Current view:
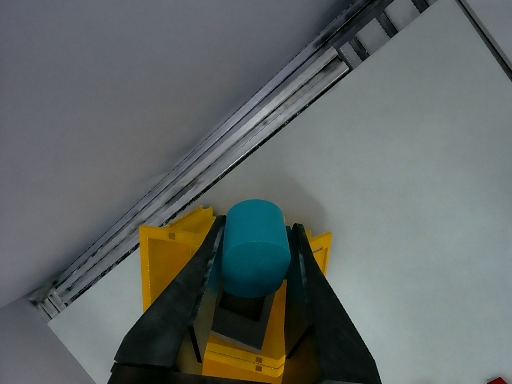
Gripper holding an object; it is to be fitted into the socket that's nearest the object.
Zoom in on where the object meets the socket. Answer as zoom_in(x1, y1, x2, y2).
zoom_in(140, 154, 370, 384)
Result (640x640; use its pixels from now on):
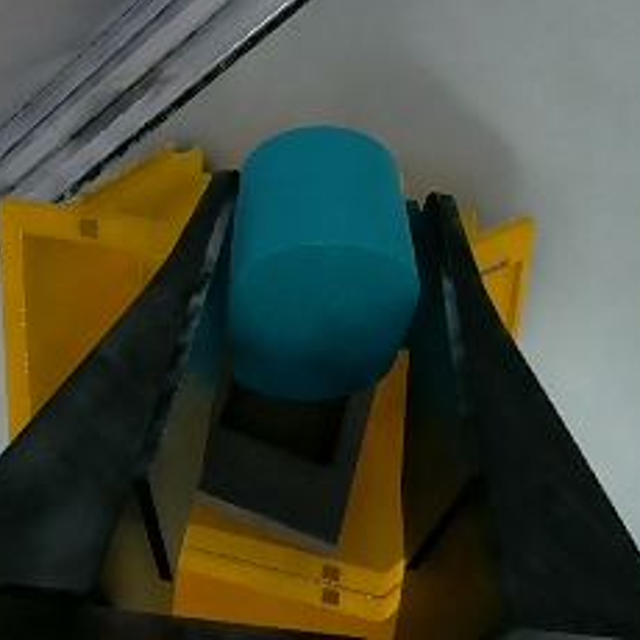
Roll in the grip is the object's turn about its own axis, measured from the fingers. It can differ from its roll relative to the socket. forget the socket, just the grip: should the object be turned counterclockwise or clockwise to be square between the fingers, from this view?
clockwise
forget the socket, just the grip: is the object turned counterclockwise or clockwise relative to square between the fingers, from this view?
counterclockwise
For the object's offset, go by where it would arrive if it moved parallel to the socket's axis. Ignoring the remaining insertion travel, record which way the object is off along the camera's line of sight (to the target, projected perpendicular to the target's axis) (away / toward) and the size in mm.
Toward, 10.3 mm
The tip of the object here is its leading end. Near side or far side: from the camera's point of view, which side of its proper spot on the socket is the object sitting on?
Near side
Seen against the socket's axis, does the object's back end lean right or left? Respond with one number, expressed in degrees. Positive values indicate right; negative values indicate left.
0.6
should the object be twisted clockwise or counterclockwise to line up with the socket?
clockwise
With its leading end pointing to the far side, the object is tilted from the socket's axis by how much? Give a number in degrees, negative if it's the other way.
-4.4
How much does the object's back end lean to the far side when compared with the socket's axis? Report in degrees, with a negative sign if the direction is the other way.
4.4
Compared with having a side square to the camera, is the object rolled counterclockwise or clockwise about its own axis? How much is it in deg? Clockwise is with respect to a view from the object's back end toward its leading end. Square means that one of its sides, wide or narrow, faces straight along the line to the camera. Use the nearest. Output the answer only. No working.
9.7° counterclockwise
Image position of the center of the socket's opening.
(288, 389)
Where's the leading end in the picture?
(304, 340)
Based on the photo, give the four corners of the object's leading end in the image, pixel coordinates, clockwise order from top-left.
(277, 287), (329, 288), (335, 401), (274, 400)
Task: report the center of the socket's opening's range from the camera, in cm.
23.7 cm
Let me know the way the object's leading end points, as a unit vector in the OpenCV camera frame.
[-0.10, 0.76, 0.64]
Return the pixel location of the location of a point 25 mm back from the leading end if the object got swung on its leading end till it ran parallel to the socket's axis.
(311, 294)
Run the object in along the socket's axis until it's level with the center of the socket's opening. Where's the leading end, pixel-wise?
(292, 421)
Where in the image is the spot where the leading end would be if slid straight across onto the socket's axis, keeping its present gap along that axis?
(299, 303)
